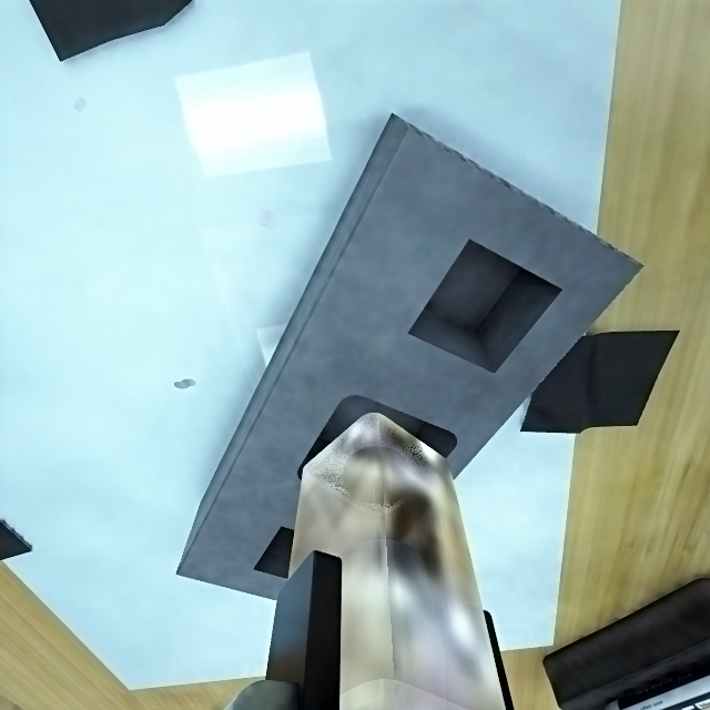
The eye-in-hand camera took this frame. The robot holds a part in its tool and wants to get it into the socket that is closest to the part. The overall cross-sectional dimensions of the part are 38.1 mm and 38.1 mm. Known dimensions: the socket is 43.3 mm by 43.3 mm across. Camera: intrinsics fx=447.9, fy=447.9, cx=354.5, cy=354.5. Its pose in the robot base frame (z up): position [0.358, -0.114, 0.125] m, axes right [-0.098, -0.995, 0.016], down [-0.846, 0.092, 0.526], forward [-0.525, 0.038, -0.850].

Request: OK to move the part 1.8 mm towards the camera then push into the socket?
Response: No. Roll the part 14° counterclockwise, as seen from its rear end. Then make that move, and push it straight in.
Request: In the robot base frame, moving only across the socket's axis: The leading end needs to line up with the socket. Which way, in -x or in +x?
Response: +x
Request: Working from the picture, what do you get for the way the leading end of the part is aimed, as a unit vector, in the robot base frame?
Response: [0.01, -0.02, -1.00]
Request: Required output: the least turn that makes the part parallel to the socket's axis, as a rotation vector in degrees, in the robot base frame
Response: [1, 1, 0]
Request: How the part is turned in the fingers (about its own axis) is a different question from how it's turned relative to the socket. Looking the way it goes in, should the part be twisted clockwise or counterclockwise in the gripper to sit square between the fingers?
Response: It should be twisted counterclockwise in the gripper.
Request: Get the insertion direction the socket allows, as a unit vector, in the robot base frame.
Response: [0.00, 0.00, -1.00]
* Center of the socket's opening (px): x=375, y=458
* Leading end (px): x=375, y=467
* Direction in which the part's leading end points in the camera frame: [0.01, -0.54, 0.84]
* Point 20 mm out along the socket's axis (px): x=379, y=506
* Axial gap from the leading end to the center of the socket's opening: 2.1 mm
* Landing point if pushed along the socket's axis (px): x=375, y=462
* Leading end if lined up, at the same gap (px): x=375, y=463
